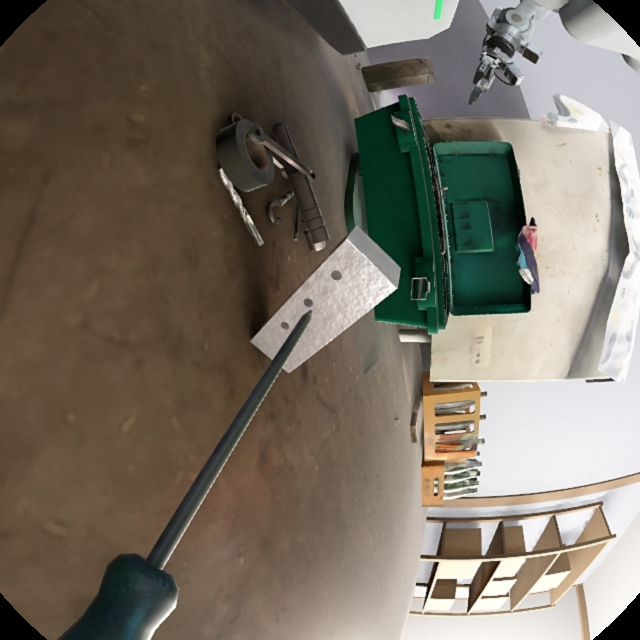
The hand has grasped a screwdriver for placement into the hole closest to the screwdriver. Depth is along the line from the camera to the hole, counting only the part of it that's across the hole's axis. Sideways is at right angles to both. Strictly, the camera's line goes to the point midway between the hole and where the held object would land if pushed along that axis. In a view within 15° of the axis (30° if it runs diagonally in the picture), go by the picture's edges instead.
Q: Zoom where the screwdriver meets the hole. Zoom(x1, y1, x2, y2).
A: zoom(280, 260, 380, 360)
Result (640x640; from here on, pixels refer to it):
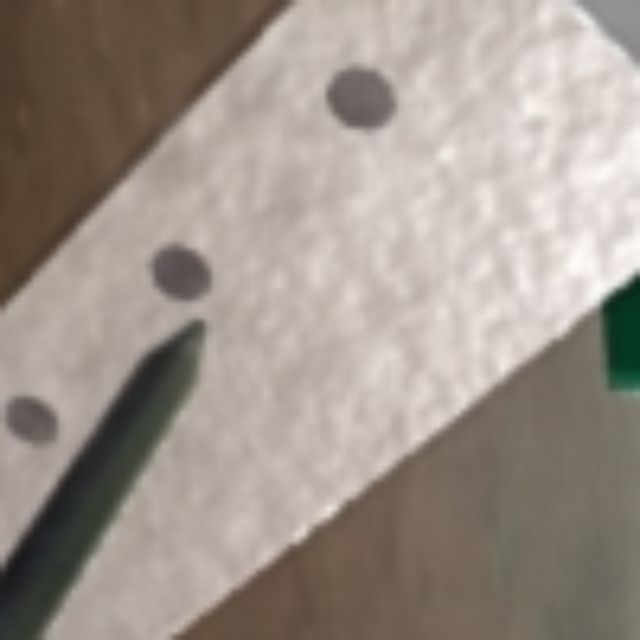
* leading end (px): [198, 327]
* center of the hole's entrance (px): [181, 273]
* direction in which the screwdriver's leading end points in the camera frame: [0.31, -0.54, 0.79]
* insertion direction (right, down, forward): [0.30, -0.54, 0.78]
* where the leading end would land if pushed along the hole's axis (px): [234, 269]

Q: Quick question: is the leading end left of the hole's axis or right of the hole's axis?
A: right

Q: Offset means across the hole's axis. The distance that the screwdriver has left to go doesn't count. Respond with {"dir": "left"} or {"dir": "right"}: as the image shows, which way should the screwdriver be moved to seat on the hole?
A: {"dir": "left"}

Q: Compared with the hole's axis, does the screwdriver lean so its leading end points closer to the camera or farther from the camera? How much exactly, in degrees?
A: 0 degrees

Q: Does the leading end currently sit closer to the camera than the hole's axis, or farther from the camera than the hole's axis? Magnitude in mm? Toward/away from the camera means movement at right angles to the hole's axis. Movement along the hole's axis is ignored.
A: closer, 4 mm

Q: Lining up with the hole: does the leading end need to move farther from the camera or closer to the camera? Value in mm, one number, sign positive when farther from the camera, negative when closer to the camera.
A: 4
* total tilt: 1 degree
